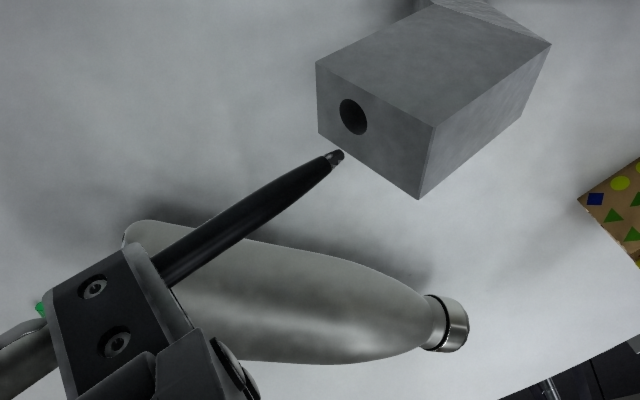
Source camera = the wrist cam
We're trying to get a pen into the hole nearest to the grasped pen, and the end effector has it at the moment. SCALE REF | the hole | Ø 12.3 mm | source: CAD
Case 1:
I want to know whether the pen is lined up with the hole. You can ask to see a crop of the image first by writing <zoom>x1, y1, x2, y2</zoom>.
<zoom>250, 70, 440, 260</zoom>
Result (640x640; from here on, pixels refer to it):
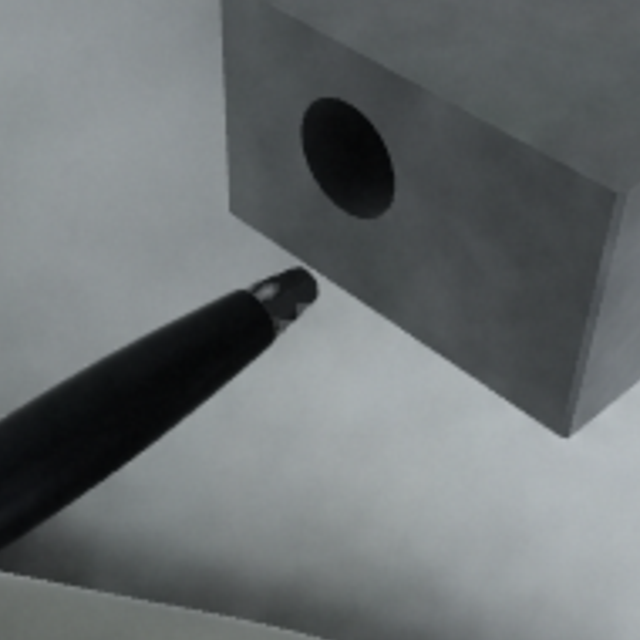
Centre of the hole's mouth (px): (346, 159)
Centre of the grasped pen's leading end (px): (308, 281)
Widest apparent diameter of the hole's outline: 132 px
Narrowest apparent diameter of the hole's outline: 78 px
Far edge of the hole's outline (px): (315, 181)
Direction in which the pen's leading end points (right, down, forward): [0.74, -0.52, 0.42]
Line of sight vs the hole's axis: 54°
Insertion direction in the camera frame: [0.74, -0.52, 0.43]
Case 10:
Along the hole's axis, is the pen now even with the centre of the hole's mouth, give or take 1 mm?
No
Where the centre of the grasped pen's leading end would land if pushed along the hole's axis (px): (391, 227)
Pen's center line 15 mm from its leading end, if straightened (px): (182, 363)
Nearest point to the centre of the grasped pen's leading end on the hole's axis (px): (261, 211)
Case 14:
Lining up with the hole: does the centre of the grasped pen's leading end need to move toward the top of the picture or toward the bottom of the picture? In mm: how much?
8 mm up
